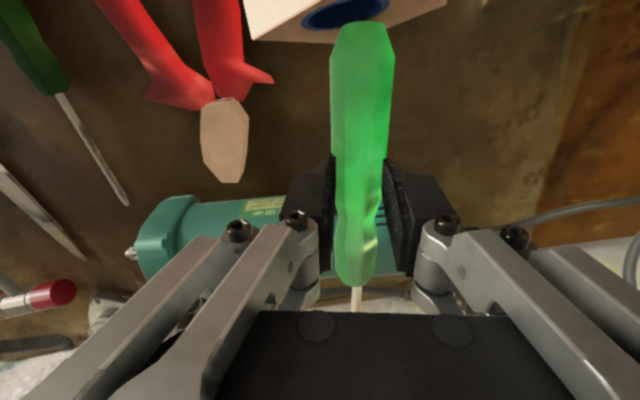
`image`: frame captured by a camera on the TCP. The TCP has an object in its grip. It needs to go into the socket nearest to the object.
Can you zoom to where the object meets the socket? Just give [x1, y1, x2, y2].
[210, 0, 530, 320]
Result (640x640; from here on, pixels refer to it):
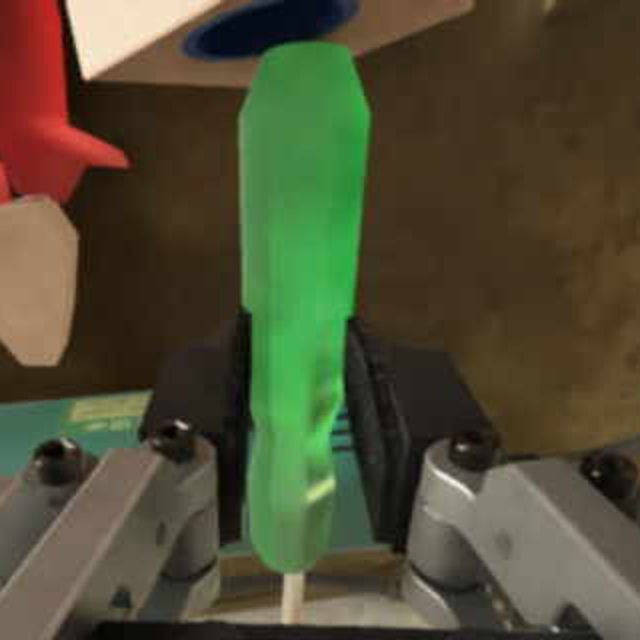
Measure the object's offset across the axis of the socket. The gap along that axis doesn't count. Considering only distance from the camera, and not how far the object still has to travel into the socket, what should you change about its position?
Move it closer to the camera
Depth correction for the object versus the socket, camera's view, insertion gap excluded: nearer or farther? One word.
nearer
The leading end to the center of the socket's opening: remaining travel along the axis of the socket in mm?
2.9 mm
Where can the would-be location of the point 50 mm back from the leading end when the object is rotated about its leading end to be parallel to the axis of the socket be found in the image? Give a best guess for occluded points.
(340, 315)
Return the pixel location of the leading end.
(306, 53)
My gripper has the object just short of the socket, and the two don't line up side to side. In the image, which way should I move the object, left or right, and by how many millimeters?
Left, 6.0 mm
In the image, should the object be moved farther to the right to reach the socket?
No
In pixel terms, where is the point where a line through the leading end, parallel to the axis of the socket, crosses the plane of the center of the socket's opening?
(303, 36)
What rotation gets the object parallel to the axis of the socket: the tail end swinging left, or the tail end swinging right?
Right
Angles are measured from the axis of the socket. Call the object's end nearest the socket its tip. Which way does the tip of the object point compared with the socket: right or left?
Right
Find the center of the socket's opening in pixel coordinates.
(268, 30)
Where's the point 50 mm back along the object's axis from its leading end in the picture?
(296, 317)
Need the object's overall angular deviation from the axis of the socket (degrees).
10°
